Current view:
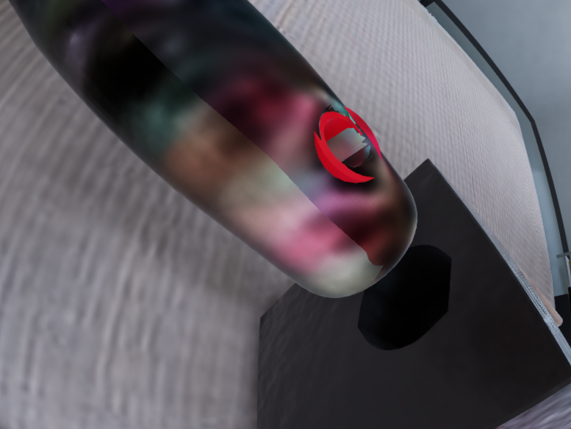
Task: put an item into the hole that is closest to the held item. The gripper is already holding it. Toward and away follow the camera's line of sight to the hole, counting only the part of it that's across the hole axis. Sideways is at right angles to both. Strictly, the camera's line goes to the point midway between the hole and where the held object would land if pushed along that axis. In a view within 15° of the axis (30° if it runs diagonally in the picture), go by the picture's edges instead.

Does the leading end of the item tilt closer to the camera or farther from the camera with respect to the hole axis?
closer
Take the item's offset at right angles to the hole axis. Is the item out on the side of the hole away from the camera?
No
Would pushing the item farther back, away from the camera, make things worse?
No
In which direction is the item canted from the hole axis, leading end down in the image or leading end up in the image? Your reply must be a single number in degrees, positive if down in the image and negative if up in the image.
7
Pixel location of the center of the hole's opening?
(401, 294)
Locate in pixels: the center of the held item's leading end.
(381, 257)
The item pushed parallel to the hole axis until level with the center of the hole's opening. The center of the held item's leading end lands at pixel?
(436, 297)
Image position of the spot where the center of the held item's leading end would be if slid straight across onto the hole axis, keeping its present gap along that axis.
(346, 259)
